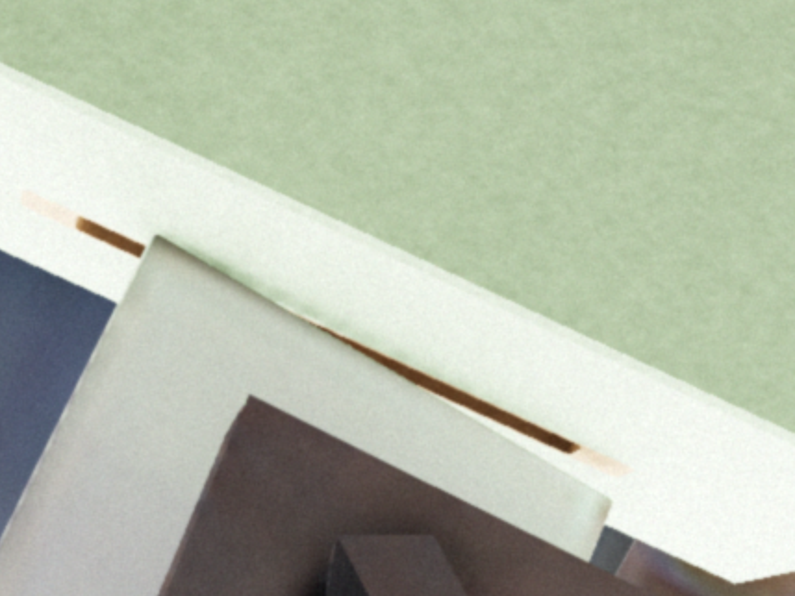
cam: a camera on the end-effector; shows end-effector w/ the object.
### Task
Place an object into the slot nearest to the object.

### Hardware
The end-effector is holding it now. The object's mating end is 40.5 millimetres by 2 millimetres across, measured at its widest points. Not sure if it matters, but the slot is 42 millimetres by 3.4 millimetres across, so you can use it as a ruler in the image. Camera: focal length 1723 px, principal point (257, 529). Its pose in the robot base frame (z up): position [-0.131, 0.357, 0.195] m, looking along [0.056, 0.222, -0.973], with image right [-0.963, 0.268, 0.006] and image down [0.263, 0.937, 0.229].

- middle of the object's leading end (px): (391, 364)
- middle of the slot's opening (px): (330, 338)
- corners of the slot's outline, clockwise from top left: (77, 214), (584, 447), (568, 454), (74, 228)
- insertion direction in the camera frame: [0.38, -0.91, 0.18]
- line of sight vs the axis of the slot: 73°
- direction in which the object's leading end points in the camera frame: [0.40, -0.89, 0.23]
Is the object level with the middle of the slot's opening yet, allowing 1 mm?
yes
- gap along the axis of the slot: 0.8 mm
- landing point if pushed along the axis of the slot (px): (395, 354)
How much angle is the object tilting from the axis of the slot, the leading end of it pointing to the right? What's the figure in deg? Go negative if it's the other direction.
1
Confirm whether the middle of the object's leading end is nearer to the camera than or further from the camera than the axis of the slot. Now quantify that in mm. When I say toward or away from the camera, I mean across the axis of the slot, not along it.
nearer, 2.4 mm
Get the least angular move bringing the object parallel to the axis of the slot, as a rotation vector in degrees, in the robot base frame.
[-2, 1, 1]
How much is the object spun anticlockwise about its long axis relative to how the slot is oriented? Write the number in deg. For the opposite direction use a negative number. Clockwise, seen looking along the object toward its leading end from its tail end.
-6
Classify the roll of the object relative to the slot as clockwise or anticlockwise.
clockwise
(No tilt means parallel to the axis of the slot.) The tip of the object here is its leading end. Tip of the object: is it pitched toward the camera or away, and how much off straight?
Away, 3°
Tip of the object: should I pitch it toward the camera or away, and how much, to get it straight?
Toward, 3°
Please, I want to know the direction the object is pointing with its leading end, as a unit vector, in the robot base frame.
[-0.60, -0.68, -0.42]
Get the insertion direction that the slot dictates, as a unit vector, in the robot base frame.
[-0.60, -0.71, -0.38]
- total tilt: 3°
